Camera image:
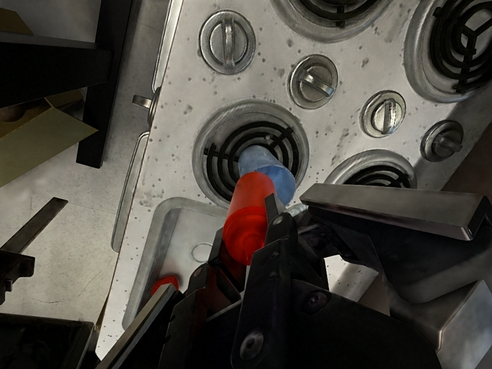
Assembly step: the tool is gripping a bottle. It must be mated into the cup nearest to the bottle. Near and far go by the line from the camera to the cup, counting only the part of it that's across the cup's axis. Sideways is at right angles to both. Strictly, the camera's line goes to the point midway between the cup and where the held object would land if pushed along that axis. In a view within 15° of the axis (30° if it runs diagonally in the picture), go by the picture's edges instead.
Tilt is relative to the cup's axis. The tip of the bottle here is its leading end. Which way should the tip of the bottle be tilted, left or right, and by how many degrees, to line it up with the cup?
Left, 6 degrees

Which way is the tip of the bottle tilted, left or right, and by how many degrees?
Right, 6 degrees

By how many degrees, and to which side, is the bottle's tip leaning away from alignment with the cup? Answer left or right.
6 degrees, right

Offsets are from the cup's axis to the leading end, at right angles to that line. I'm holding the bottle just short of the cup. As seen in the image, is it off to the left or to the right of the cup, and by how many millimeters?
To the left, 11 mm

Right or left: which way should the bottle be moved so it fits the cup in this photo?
right

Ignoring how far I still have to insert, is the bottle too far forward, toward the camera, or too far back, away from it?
It's too far forward.

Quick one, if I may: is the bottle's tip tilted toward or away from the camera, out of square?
Away

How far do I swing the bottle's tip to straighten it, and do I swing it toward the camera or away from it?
14°, toward the camera

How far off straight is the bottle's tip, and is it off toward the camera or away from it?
14°, away from the camera
